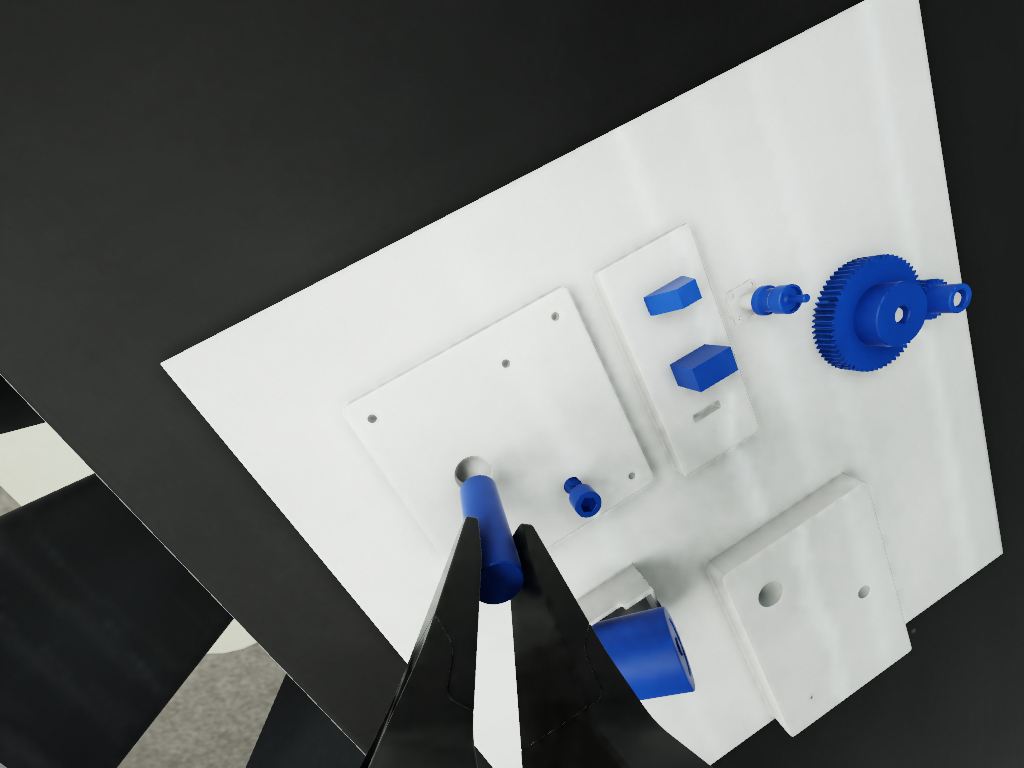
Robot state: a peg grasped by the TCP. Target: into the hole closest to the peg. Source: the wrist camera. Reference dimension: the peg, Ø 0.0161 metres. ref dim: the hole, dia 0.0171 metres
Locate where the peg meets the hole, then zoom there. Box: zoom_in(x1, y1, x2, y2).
zoom_in(370, 430, 590, 650)
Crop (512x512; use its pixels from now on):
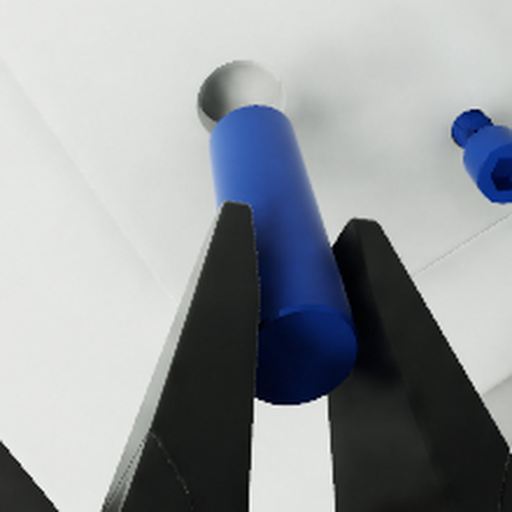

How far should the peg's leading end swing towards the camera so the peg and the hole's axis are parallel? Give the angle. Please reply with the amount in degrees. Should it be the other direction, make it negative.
-6

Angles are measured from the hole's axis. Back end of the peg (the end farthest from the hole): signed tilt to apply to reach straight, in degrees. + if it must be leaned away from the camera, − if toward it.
-6°

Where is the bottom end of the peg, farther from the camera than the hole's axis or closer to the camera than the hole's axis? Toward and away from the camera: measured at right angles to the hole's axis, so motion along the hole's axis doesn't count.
Farther

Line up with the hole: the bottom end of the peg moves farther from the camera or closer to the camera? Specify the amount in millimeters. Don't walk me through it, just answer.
Closer, 2 mm
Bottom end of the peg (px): [252, 142]
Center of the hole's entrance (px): [241, 102]
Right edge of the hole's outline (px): [284, 91]
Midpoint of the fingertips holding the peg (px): [278, 227]
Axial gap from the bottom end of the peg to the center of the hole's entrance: 12 mm
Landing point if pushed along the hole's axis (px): [245, 113]
